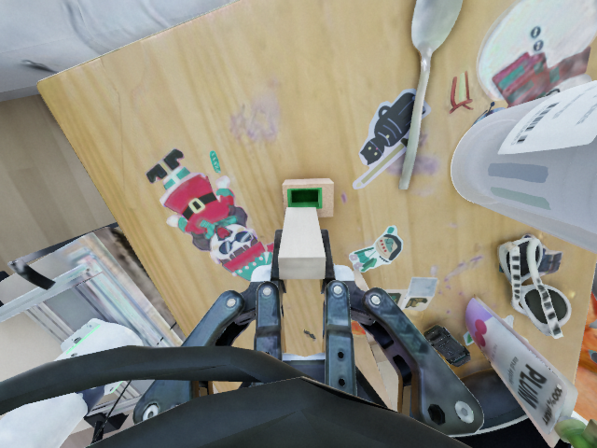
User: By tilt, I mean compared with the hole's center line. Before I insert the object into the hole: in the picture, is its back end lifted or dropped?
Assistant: Dropped

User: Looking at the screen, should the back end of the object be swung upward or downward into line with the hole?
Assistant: upward

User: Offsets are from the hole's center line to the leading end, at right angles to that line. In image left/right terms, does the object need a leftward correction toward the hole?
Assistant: No

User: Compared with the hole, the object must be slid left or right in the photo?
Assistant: Right

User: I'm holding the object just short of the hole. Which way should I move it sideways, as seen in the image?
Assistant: Right.

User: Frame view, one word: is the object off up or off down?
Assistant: down

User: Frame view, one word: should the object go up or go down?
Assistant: up

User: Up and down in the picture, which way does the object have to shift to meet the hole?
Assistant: Up
